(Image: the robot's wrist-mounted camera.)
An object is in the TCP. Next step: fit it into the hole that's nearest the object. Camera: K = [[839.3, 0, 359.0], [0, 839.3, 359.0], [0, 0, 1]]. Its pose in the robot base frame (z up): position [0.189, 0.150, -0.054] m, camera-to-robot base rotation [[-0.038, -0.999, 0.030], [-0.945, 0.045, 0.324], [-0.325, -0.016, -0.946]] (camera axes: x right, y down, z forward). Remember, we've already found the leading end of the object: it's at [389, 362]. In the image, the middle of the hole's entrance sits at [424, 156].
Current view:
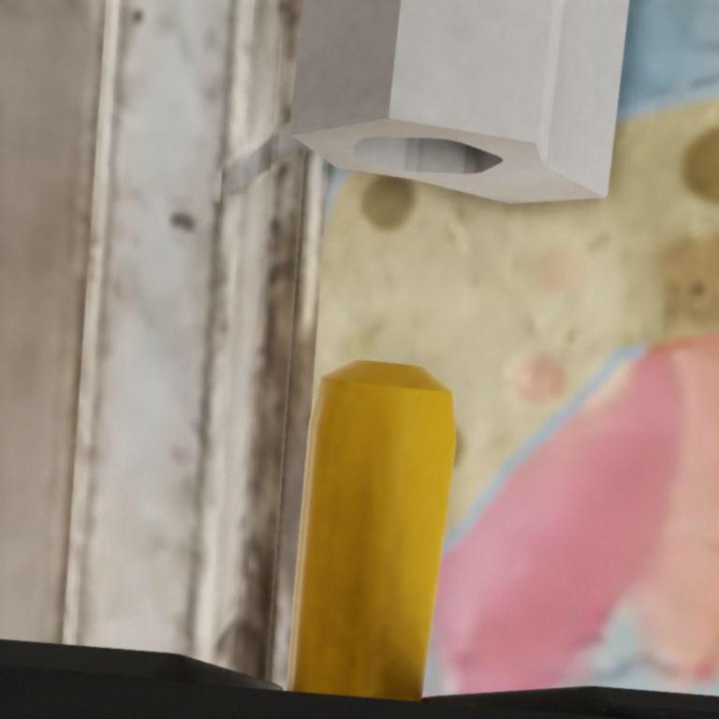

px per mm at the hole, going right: 6.6
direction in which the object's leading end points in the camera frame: [0.11, -0.99, -0.02]
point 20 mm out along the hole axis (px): [410, 287]

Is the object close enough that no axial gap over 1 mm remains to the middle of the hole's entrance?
no
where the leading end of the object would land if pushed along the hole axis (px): [412, 144]

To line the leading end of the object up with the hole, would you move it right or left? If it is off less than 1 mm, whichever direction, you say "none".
right

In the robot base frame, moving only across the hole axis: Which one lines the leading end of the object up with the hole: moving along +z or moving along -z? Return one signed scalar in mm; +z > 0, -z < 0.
-7

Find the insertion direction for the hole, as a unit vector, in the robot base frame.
[0.99, -0.15, 0.00]

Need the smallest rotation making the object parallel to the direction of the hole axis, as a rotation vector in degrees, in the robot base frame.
[0, 0, 0]

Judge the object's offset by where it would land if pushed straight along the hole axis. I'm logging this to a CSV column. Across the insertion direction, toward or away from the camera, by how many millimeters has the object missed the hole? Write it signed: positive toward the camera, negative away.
7

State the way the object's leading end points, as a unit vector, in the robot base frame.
[0.99, -0.15, 0.00]

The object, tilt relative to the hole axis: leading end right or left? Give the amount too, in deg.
0 deg

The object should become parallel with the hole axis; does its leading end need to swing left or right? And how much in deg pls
0 deg
